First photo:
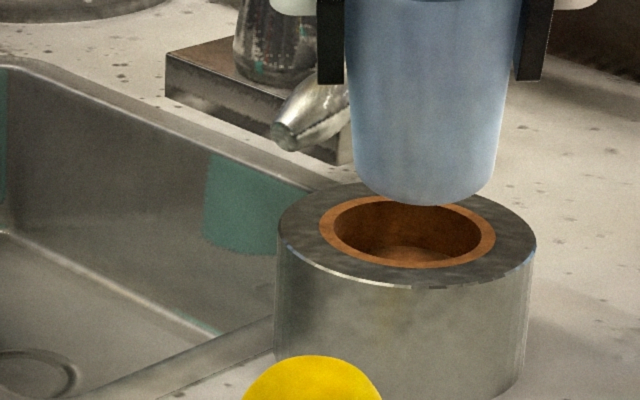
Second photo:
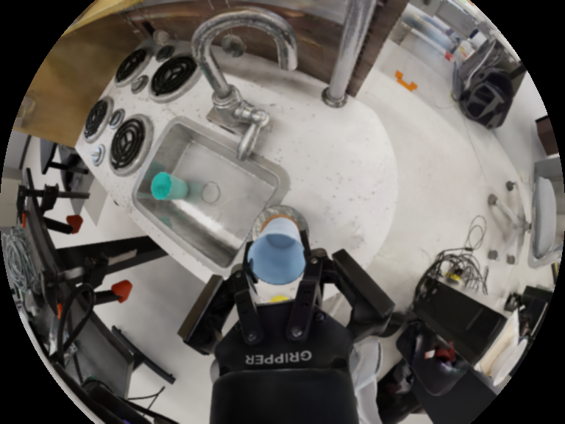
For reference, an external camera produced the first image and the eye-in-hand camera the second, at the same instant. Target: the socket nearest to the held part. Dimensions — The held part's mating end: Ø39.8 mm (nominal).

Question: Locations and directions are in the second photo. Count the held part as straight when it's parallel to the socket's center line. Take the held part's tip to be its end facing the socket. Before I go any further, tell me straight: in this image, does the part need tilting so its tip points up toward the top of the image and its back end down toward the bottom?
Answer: No
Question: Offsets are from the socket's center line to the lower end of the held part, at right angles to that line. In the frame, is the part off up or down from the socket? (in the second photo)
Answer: up
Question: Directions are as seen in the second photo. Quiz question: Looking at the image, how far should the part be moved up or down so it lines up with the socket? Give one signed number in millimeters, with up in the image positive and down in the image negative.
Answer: -2.4 mm
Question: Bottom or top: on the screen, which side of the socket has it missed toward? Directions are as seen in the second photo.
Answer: top
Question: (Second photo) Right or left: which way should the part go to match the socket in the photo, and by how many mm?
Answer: Left, 2.8 mm
